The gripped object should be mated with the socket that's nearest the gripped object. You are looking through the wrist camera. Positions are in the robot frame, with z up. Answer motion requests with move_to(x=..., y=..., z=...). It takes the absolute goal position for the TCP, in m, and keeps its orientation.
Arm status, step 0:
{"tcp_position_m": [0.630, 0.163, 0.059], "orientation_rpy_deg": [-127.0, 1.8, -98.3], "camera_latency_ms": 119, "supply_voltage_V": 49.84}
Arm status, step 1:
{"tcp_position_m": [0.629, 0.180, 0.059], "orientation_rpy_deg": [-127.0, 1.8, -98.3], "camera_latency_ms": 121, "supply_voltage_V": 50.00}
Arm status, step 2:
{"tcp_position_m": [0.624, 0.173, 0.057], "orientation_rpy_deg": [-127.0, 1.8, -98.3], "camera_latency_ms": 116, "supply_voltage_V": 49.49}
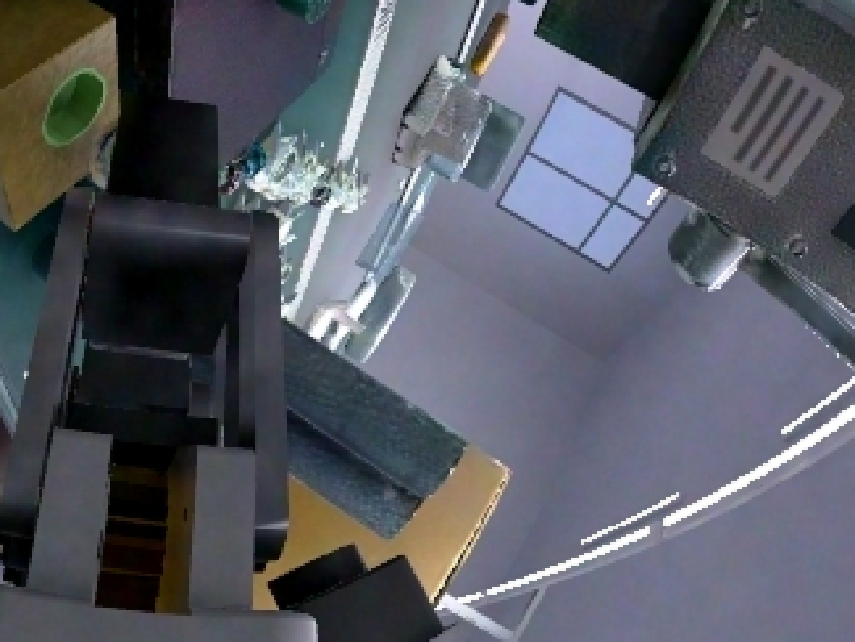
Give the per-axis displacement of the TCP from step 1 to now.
[-0.005, -0.007, -0.002]

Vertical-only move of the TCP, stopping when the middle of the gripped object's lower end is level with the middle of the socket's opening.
move_to(x=0.624, y=0.173, z=0.047)
